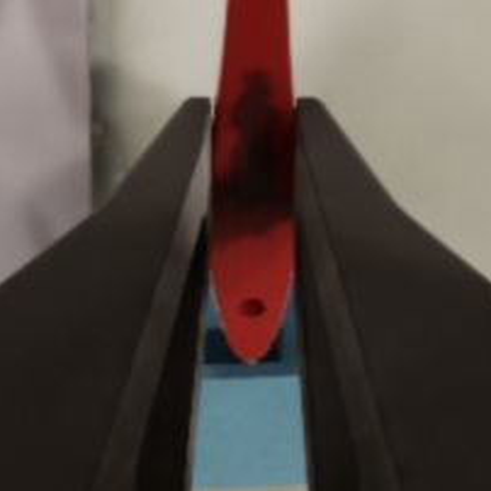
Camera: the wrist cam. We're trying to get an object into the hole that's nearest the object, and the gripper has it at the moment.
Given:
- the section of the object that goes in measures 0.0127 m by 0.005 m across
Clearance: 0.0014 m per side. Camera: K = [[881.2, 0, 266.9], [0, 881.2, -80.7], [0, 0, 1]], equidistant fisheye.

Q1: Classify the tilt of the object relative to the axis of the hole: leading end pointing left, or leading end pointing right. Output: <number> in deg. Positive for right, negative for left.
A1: 1
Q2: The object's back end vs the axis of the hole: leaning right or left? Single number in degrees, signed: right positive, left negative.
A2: -1
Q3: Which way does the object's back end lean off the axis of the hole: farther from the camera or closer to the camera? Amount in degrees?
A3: closer, 1 degree
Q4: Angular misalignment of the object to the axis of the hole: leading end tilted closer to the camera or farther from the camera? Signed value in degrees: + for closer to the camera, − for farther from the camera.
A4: -1
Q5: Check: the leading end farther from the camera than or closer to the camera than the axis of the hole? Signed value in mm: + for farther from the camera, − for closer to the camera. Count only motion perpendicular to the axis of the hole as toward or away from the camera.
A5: -3.1
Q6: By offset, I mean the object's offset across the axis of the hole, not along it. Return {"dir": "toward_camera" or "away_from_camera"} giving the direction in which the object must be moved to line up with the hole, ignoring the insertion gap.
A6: {"dir": "away_from_camera"}
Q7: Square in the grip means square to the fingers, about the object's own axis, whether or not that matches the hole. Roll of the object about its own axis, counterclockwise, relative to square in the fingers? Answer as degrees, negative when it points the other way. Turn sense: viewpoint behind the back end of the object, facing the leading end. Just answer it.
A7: 3
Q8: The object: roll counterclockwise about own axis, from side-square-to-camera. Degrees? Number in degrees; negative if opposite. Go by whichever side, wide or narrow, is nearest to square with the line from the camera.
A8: 4
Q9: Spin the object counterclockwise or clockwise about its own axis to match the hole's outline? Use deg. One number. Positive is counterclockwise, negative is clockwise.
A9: 2
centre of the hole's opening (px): (239, 345)
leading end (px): (249, 351)
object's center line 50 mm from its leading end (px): (253, 112)
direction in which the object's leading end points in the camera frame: [-0.02, 0.90, 0.43]
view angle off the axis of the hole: 38 degrees
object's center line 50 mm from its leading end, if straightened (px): (263, 107)
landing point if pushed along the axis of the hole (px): (249, 360)
